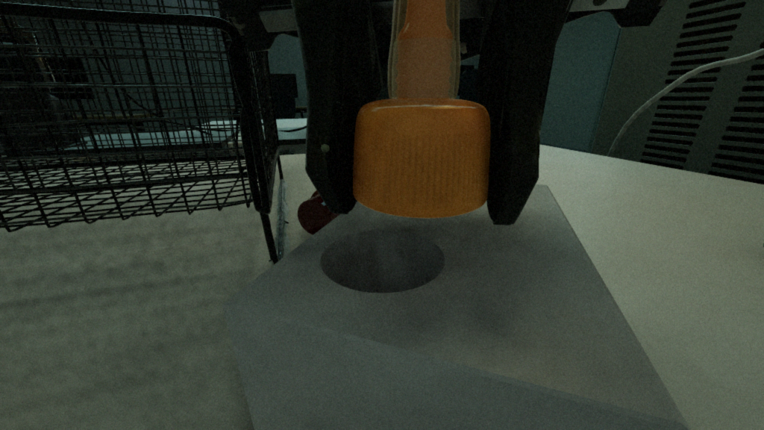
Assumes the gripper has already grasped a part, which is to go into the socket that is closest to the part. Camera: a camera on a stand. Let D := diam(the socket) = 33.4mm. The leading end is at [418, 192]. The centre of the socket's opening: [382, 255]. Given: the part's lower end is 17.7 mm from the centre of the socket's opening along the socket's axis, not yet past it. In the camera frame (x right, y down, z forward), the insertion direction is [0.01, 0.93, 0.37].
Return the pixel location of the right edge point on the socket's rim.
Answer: [444, 256]
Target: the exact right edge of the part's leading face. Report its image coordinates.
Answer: [484, 194]
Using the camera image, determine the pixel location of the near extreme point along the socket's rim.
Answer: [378, 293]
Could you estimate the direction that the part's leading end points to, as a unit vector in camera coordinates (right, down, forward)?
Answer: [0.00, 0.92, 0.39]
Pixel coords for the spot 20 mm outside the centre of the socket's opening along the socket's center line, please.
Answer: [381, 184]
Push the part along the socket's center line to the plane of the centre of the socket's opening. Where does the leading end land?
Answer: [416, 254]
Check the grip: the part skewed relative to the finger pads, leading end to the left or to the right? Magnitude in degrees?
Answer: Left, 1.9 degrees
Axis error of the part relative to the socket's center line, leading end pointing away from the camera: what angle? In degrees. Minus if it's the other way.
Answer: 1.4
